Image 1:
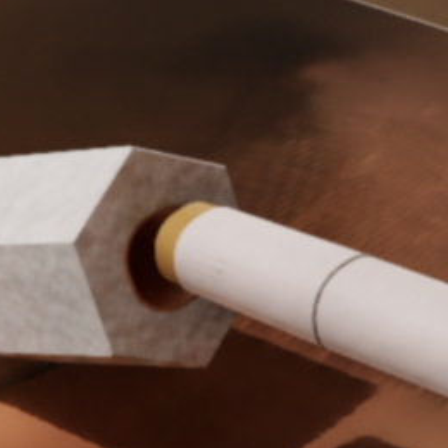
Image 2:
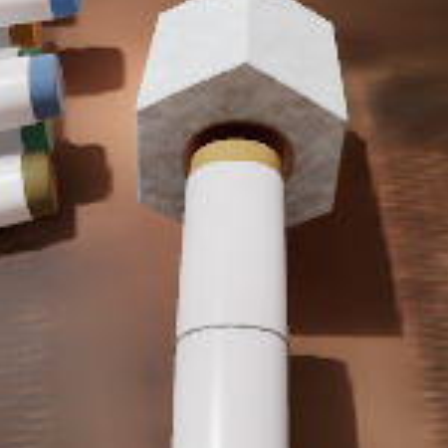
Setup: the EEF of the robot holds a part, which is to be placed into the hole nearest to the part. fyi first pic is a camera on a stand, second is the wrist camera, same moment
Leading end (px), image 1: (183, 239)
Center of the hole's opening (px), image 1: (170, 258)
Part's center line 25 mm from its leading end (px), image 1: (296, 282)
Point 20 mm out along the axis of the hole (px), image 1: (248, 257)
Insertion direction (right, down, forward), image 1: [-0.71, -0.01, 0.71]
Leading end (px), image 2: (235, 161)
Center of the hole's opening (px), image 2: (238, 161)
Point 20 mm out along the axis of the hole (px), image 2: (235, 225)
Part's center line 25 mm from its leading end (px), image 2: (232, 284)
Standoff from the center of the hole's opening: 6 mm
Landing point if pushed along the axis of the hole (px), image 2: (236, 144)
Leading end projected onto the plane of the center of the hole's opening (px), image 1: (161, 240)
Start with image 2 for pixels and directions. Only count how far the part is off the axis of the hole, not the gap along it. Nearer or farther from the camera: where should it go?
farther
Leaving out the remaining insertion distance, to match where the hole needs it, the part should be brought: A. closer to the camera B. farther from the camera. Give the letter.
B
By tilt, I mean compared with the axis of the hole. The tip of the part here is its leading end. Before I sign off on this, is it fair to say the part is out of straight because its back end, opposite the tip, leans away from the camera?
Yes
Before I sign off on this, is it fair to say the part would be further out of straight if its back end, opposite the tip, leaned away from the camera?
Yes
